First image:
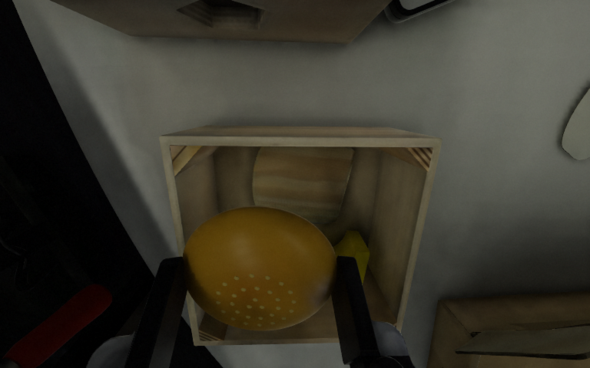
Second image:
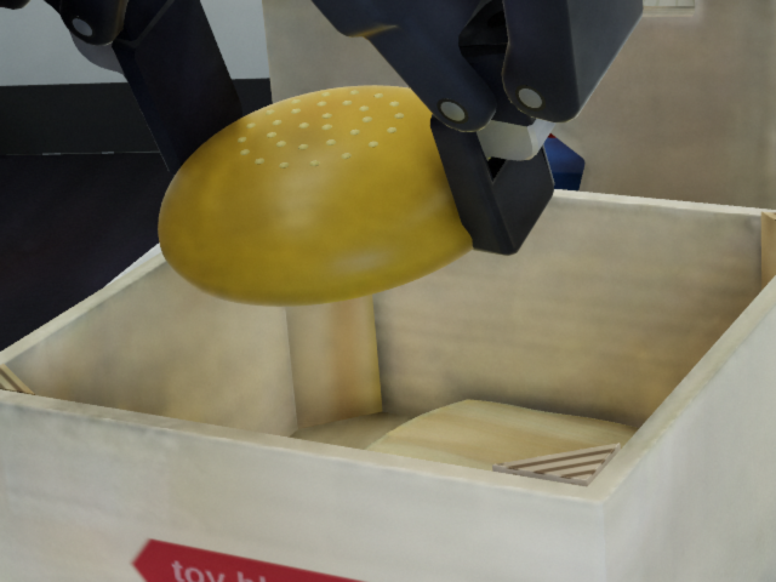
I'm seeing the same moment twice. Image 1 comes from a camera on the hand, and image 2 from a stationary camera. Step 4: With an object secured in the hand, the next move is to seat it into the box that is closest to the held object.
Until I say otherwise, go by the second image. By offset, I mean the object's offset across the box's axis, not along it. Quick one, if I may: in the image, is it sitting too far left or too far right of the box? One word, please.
left
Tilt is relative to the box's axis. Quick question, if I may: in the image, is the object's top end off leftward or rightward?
It is off 6° leftward.
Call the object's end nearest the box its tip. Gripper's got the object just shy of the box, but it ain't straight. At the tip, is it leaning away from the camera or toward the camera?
Away
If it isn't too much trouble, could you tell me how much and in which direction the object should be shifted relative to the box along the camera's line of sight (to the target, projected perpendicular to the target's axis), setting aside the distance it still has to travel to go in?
14.5 mm toward the camera
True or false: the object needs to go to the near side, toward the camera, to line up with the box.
True
